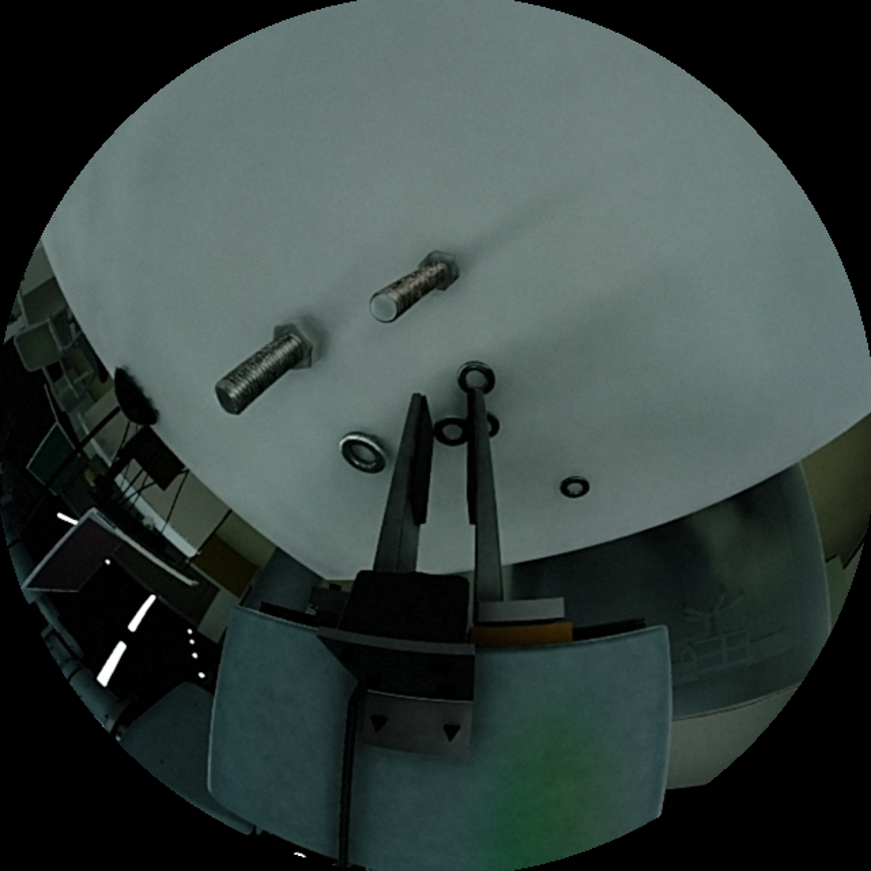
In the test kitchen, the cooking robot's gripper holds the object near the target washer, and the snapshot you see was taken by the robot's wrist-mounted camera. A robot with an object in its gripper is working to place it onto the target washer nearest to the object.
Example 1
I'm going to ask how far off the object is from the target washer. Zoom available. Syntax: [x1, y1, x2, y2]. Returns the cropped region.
[410, 350, 550, 490]
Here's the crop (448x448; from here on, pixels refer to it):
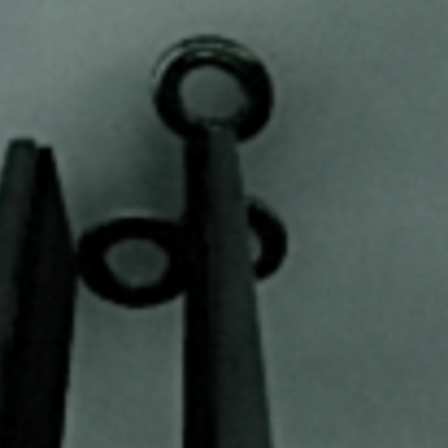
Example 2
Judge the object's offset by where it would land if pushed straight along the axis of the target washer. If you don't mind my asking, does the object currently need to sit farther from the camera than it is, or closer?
farther
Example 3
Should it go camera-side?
No.
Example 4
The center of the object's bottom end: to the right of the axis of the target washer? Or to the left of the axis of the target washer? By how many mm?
14.4 mm left
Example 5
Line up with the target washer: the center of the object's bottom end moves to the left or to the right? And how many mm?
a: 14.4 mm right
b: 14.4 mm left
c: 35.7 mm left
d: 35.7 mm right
a
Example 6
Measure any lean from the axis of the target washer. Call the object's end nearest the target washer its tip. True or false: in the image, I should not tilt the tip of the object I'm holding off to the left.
True
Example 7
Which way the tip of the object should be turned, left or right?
It should be turned to the right.
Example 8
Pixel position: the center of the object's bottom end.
[136, 256]
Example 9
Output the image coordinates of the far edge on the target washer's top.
[216, 283]
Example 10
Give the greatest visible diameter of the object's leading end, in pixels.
121
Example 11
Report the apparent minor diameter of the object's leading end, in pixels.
91
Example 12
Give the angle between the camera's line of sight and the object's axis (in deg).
41
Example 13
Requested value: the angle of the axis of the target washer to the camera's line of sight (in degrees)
39
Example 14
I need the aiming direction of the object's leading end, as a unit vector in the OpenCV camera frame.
[0.09, -0.66, 0.74]
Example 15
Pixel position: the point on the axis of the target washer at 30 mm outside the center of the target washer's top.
[197, 364]
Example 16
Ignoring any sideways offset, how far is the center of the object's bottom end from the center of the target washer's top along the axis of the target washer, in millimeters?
13.7 mm
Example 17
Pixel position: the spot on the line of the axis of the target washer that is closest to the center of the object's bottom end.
[216, 294]
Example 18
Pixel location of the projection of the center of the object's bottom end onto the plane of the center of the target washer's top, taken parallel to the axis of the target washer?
[155, 206]
